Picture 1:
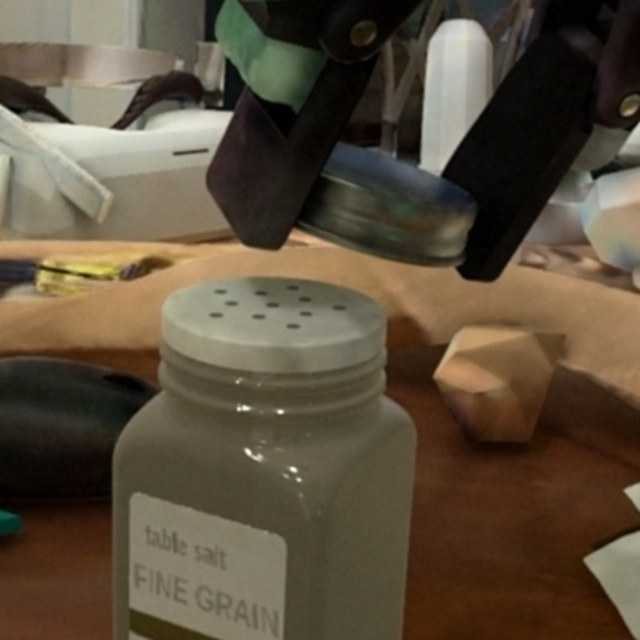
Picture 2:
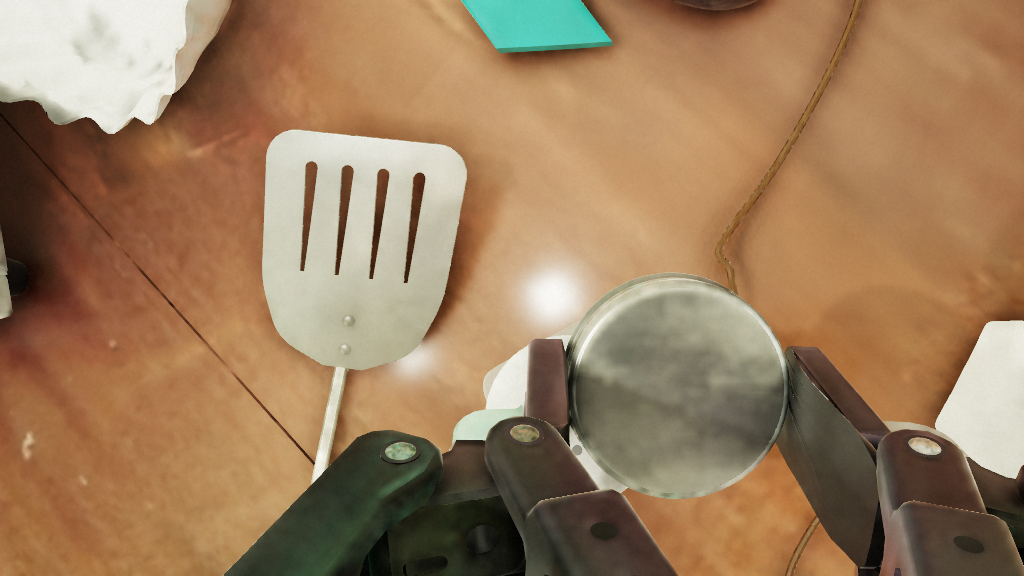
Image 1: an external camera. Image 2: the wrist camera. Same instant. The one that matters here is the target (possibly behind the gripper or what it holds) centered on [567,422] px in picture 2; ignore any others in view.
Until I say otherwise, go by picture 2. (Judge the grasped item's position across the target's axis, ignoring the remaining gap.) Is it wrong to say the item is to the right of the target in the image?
No
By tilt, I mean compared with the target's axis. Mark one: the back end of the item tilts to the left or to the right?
right
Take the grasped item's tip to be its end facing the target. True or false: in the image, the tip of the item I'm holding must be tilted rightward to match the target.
True
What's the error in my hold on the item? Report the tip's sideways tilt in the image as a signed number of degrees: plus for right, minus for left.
-12°
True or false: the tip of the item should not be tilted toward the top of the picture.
True
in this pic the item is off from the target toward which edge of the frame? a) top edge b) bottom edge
a
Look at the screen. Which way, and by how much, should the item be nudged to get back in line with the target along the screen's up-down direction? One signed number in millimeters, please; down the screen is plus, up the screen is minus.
+10 mm
